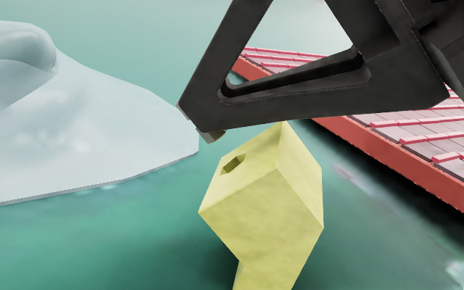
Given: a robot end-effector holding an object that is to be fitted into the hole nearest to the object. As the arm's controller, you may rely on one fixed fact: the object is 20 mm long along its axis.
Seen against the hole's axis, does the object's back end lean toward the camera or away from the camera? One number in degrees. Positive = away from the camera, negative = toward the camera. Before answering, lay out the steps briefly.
If it were straight, the object would be seen about 78° from end-on
It's seen about 78° from end-on
Its back end leans 78 - 78 = 0°
So: 0
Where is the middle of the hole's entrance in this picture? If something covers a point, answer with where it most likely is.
(232,164)
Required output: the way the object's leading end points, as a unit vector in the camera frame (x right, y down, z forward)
[0.61, 0.75, 0.25]
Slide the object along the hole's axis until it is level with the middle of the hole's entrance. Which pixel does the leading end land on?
(237,159)
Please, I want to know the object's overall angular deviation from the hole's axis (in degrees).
1 degree
